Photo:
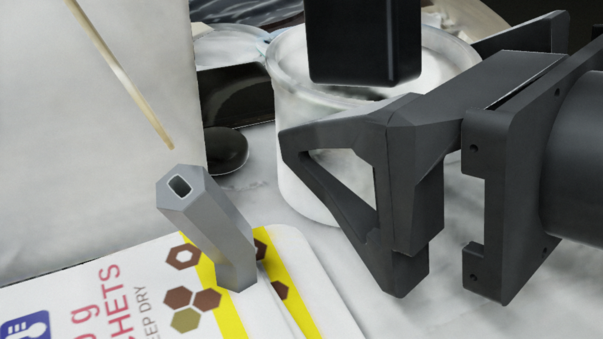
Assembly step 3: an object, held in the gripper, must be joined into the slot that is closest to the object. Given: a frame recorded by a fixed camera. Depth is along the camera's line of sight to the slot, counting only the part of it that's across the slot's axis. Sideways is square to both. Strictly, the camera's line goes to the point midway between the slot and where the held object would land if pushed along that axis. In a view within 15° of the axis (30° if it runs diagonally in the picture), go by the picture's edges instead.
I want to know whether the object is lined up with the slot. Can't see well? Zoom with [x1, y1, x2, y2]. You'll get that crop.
[70, 60, 250, 240]
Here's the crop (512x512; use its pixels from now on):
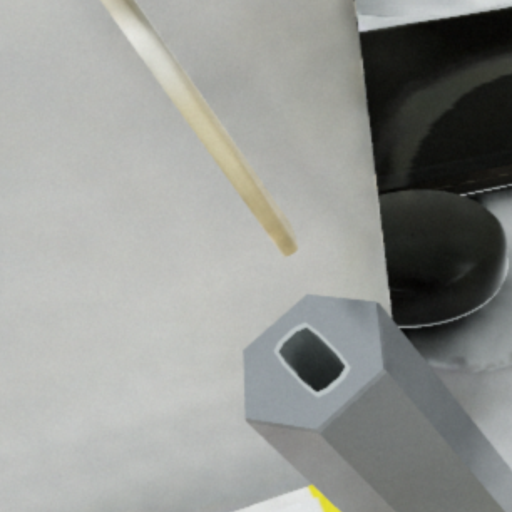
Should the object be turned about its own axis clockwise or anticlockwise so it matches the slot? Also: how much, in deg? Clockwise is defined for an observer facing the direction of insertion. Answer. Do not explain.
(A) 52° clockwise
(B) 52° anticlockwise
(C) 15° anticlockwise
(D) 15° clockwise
C
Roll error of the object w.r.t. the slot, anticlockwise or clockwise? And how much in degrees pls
Clockwise, 15°
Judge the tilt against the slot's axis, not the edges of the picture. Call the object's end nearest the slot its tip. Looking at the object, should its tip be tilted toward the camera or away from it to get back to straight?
away
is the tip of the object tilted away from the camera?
no
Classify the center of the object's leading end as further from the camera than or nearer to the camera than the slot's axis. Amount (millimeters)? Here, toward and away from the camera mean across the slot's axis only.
Further, 1.9 mm
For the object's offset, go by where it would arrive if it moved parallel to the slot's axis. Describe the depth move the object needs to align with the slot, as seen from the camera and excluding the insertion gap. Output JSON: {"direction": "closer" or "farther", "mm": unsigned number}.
{"direction": "closer", "mm": 1.9}
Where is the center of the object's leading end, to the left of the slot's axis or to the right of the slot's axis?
Right
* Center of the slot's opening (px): (311, 359)
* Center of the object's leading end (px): (286, 239)
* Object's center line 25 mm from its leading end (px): (134, 22)
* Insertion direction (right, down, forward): [0.29, 0.55, 0.78]
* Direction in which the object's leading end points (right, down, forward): [0.37, 0.71, 0.60]
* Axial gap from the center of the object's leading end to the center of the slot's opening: 12.7 mm
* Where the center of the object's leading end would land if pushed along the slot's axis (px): (347, 312)
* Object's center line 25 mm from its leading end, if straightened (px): (137, 60)
